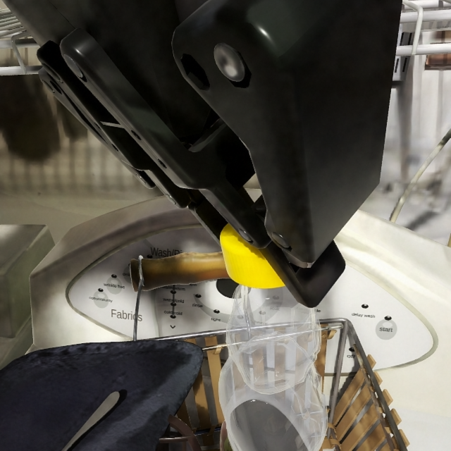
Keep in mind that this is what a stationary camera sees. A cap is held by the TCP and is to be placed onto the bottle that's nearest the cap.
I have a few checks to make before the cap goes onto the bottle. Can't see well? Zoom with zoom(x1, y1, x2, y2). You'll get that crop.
zoom(190, 180, 340, 330)
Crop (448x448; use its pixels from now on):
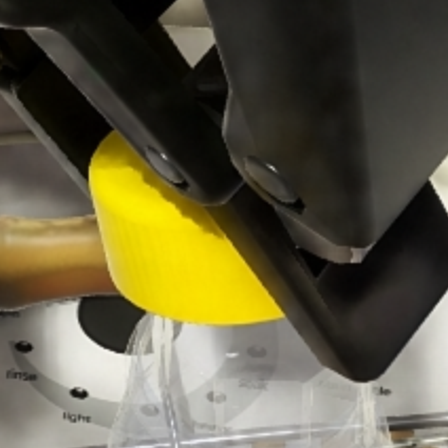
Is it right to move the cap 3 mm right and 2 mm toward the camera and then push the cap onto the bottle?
No. Swing the cap's upper end 7.5 deg right and 10.6 deg toward the camera, pivoting on its leading end. Then make that move, and guide it straight on.
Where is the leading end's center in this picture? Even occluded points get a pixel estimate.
(243, 246)
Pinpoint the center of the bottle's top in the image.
(263, 306)
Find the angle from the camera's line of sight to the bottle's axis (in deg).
44.9 deg
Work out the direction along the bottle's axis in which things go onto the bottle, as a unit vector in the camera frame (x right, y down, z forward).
[0.08, 0.80, 0.59]
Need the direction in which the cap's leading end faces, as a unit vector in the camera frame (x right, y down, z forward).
[0.19, 0.89, 0.42]
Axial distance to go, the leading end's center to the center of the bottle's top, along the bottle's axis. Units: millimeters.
9 mm
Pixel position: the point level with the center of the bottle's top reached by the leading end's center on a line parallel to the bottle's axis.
(244, 297)
